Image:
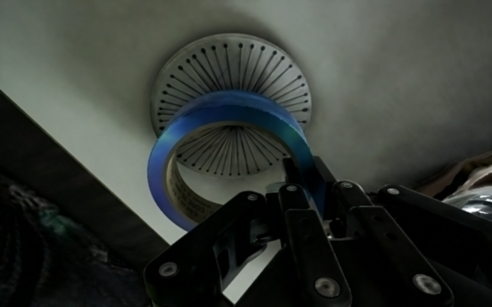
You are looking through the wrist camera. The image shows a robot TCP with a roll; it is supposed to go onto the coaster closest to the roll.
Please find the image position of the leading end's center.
(233, 161)
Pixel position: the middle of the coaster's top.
(232, 120)
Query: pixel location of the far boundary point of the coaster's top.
(237, 178)
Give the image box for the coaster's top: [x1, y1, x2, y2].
[149, 36, 311, 179]
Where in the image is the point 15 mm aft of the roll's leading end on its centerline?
(232, 174)
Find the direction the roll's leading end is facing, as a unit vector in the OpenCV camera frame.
[0.00, -0.51, 0.86]
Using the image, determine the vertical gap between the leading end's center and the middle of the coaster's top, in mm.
13.8
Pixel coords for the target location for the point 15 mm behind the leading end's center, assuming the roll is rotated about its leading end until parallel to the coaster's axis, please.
(234, 177)
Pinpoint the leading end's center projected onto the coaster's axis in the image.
(233, 131)
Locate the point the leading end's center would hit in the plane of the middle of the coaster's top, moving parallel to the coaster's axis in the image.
(232, 149)
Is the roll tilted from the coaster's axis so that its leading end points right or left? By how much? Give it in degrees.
5 degrees right
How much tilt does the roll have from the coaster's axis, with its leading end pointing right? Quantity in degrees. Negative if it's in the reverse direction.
5
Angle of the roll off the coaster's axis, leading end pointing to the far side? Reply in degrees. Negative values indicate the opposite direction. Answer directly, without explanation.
7
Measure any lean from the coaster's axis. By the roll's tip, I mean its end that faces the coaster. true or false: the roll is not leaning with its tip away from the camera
false
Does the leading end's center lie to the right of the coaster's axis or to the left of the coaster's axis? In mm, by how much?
2.0 mm left
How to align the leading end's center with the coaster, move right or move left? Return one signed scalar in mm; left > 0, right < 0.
-2.0
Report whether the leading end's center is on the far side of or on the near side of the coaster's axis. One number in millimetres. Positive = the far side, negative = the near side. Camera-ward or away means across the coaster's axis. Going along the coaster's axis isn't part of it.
23.2
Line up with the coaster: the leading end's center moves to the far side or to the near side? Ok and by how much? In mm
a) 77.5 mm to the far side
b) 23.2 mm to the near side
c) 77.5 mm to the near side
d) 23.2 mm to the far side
b
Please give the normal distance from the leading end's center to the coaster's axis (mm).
23.3
